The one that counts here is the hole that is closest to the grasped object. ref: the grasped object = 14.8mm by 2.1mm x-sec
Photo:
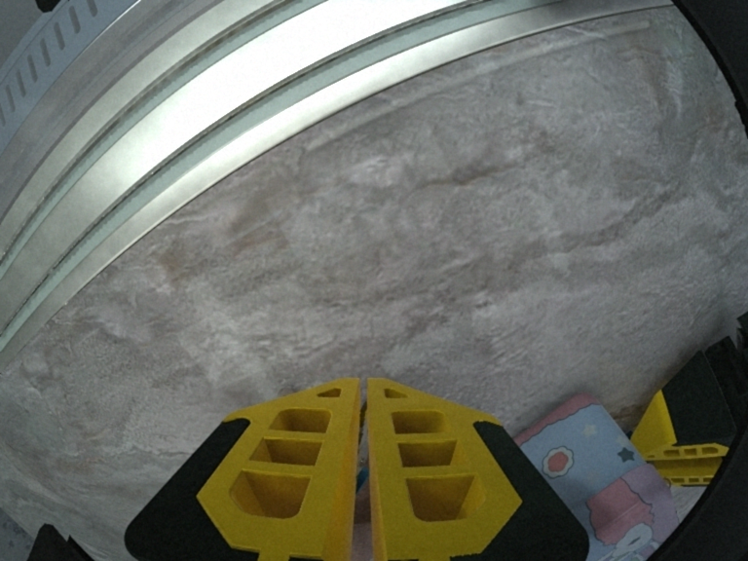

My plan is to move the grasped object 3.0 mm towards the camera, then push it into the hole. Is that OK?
Yes. It's already straight, so go ahead.
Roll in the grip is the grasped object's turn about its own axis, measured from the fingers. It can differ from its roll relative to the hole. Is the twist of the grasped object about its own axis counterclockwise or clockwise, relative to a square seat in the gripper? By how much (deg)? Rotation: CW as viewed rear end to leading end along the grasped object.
clockwise, 25°
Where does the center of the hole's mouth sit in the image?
(353, 487)
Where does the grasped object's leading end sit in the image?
(357, 470)
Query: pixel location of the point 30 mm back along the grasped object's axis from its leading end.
(366, 406)
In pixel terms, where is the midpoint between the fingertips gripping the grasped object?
(363, 392)
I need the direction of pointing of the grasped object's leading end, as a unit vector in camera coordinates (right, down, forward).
[-0.11, 0.92, 0.37]
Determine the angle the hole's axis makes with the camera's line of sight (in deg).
36°
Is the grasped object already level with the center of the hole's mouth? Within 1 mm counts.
no
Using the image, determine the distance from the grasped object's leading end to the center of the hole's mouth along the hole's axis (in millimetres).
5.9 mm
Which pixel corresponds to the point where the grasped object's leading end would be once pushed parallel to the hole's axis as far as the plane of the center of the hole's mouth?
(355, 480)
